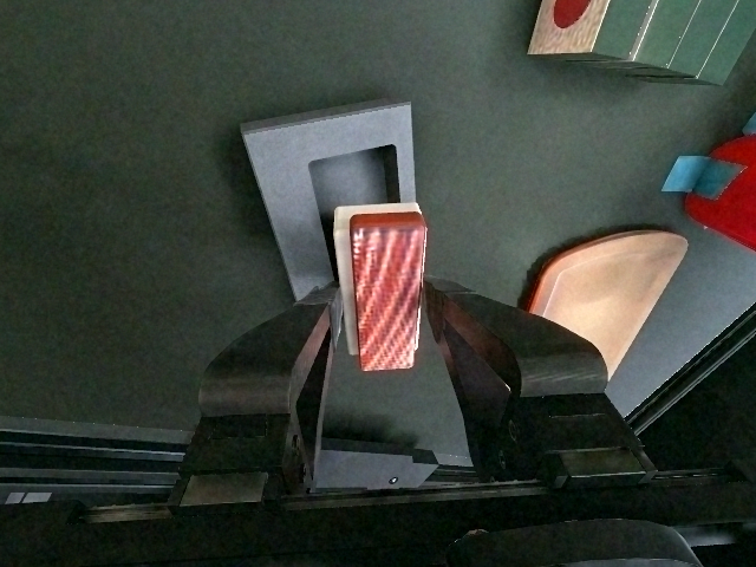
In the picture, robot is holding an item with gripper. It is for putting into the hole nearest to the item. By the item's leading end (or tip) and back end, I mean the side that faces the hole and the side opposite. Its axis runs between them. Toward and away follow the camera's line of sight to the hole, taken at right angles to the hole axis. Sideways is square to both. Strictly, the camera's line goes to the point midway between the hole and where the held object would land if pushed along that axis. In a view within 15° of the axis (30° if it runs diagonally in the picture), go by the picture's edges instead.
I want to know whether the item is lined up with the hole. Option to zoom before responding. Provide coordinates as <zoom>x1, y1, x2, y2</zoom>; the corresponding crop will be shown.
<zoom>230, 60, 600, 430</zoom>
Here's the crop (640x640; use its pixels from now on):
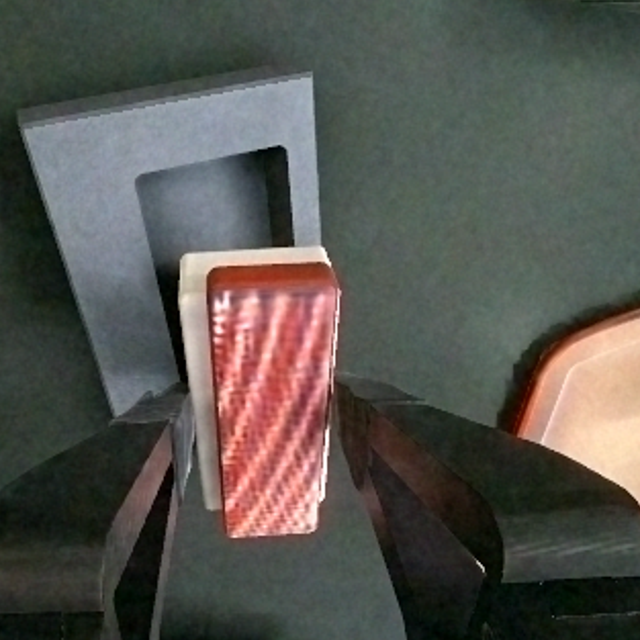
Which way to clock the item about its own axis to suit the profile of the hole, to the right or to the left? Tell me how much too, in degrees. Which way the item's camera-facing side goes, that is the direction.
left, 4°
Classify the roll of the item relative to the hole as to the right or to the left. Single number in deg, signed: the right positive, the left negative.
+4
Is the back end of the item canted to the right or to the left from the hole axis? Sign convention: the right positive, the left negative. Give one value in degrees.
-16
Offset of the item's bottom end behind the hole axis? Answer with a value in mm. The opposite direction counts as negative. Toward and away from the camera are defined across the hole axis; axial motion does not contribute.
+15.6
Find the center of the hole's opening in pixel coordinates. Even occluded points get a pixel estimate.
(233, 300)
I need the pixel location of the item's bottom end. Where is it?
(256, 365)
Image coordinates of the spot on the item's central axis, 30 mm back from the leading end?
(266, 443)
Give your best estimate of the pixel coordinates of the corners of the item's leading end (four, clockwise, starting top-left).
(179, 250), (325, 242), (313, 450), (204, 458)
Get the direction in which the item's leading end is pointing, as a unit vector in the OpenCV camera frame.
[-0.07, -0.63, 0.77]
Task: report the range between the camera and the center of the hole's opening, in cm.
15.6 cm
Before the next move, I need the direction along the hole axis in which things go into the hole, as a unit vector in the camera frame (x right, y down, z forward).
[-0.33, -0.52, 0.79]
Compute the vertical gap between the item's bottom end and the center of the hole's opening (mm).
8.4 mm
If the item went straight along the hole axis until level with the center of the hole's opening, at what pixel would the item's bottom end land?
(246, 350)
